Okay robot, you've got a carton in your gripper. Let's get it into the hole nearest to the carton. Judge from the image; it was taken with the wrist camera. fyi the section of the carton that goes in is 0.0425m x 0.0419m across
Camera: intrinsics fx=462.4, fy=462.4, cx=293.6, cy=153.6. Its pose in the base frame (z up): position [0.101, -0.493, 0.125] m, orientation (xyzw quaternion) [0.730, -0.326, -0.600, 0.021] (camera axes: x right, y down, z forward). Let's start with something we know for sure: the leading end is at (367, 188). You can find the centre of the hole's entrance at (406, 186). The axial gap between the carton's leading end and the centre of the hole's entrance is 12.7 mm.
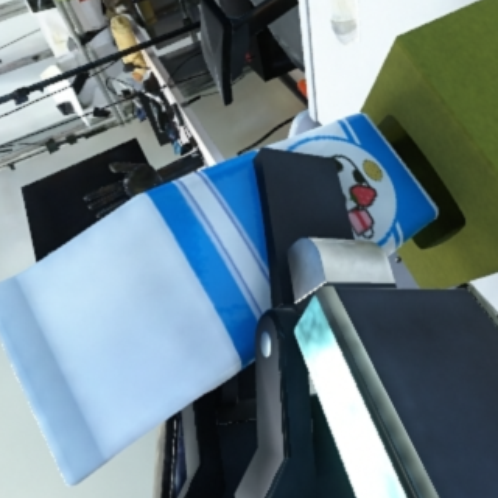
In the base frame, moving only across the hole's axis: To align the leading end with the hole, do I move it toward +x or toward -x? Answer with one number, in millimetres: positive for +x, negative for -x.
-1.4

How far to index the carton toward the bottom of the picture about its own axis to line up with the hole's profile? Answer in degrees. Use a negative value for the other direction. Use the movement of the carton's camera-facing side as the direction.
-1

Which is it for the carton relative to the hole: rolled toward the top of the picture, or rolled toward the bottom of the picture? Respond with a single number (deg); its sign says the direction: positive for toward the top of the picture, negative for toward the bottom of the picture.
-1

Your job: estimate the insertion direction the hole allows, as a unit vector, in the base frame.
[0.00, 0.00, -1.00]

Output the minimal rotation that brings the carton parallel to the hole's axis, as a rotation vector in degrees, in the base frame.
[-7, -24, 0]

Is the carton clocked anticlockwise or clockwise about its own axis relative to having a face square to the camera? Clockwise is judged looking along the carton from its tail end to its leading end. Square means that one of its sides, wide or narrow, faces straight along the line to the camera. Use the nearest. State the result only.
anticlockwise

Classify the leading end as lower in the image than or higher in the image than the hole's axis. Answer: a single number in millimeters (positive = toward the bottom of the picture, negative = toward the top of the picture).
-5.6

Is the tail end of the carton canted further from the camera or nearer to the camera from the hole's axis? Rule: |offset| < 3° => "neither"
nearer

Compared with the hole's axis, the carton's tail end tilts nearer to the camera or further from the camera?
nearer

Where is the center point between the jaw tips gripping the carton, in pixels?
(257, 196)

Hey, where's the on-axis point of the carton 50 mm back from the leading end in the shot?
(254, 252)

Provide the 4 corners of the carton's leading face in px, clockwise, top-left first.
(364, 108), (444, 211), (370, 260), (307, 170)

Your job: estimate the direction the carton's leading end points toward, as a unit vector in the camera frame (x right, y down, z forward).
[0.69, -0.29, 0.66]

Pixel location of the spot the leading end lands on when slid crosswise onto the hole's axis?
(375, 203)

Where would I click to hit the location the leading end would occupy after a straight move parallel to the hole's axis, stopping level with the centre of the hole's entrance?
(398, 172)
